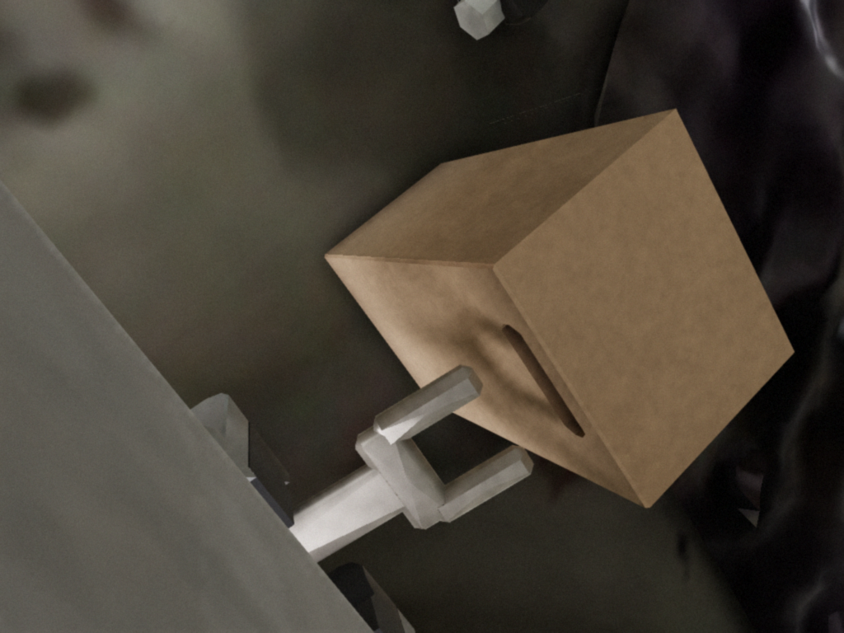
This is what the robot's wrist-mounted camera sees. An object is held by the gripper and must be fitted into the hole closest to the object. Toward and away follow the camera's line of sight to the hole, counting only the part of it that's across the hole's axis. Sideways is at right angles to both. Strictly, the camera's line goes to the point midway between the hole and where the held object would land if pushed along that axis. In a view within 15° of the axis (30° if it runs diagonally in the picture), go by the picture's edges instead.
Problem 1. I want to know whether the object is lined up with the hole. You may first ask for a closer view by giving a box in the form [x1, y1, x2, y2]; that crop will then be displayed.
[250, 183, 700, 633]
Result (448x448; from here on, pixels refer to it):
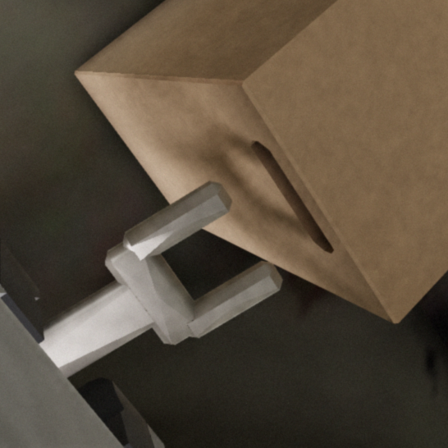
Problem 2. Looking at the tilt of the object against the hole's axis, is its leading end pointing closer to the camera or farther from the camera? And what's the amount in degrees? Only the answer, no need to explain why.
closer, 17.0°
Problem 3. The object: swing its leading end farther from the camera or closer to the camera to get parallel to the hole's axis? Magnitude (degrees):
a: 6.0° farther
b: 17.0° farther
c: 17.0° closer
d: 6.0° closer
b
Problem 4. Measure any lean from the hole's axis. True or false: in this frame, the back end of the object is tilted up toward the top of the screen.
True
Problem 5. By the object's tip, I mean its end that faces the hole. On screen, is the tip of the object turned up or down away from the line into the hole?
down
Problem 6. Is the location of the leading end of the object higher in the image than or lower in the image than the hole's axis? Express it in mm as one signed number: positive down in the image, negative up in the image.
-0.3
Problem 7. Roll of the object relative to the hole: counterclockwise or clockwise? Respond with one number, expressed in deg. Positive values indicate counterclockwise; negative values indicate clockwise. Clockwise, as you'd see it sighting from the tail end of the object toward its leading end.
-0.7
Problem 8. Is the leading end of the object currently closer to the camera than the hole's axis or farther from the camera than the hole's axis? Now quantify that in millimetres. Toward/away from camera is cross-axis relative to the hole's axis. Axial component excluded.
farther, 0.2 mm
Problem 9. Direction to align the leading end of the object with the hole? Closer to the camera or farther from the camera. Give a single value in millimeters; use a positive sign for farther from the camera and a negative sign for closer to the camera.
-0.2
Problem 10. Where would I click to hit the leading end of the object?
(252, 232)
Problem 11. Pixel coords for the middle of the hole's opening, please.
(292, 198)
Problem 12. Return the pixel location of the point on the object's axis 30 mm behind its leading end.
(72, 340)
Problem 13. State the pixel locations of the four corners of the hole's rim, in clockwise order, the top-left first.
(245, 138), (264, 142), (338, 256), (317, 248)
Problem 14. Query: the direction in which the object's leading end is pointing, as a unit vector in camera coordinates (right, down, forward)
[0.85, -0.52, -0.06]
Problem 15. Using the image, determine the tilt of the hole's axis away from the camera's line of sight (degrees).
71.0°
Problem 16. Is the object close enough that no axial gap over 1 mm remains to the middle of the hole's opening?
no
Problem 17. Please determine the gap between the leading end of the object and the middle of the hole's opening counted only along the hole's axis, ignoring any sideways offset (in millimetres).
7.7 mm
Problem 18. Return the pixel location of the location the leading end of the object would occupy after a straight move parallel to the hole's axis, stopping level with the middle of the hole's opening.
(290, 196)
